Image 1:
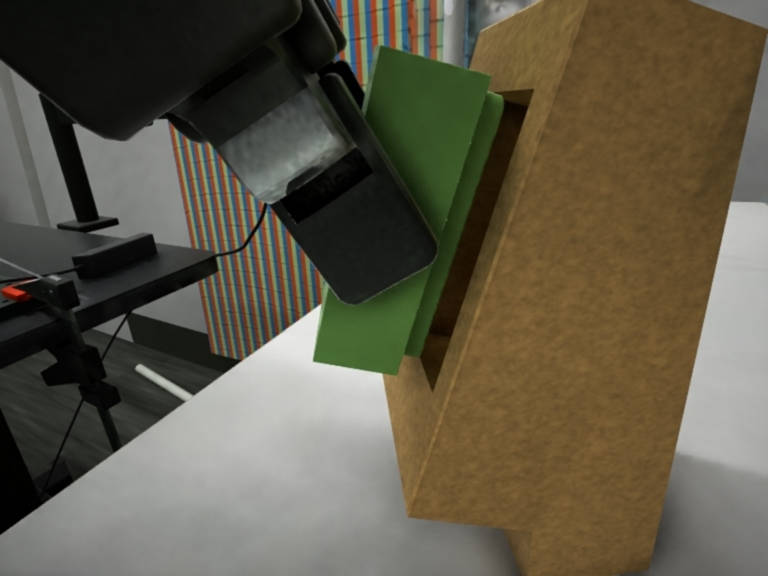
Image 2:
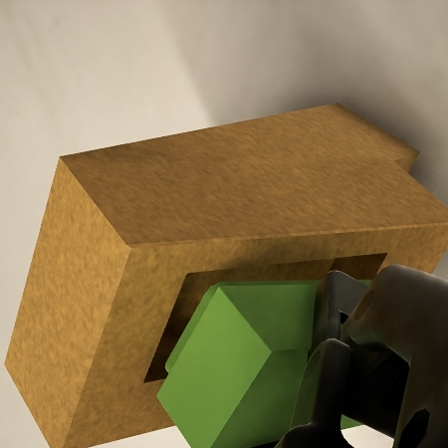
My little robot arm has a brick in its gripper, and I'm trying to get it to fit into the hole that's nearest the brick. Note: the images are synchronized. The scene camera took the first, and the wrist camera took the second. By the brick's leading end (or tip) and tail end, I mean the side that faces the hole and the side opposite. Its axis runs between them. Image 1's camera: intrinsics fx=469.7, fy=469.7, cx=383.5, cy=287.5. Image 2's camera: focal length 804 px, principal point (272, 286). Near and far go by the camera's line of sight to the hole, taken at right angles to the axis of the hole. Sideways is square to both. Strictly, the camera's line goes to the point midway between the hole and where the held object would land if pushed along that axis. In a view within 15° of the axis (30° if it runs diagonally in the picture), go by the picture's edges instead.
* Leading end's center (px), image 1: (446, 226)
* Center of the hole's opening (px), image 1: (457, 237)
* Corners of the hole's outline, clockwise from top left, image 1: (481, 93), (534, 88), (432, 394), (410, 329)
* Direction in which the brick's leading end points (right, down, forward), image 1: [0.97, 0.19, 0.15]
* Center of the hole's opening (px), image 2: (273, 313)
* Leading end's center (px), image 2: (276, 321)
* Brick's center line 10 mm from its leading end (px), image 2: (300, 349)
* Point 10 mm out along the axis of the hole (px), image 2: (296, 340)
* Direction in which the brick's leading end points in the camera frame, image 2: [-0.56, -0.65, 0.51]
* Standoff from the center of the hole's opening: 4 mm
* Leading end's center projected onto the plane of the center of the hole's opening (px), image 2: (268, 311)
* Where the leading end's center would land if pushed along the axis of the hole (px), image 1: (461, 229)
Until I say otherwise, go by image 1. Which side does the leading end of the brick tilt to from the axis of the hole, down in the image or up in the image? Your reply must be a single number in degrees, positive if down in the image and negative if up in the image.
-1
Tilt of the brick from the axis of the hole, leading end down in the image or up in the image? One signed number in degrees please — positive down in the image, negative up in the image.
-1
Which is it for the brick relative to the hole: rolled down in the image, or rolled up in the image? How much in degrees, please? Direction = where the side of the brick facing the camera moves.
7° down
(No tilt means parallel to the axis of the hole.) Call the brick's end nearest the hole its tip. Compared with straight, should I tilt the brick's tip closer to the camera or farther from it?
Farther from the camera.
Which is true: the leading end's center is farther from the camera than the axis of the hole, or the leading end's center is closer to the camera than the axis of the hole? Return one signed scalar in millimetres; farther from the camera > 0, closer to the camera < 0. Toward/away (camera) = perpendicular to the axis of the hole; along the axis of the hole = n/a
-1
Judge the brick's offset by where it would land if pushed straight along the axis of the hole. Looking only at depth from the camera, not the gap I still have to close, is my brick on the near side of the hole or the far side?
It's on the near side.
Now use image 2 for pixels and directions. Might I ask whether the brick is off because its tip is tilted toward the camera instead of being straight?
Yes
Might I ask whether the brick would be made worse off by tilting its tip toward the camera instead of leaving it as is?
Yes
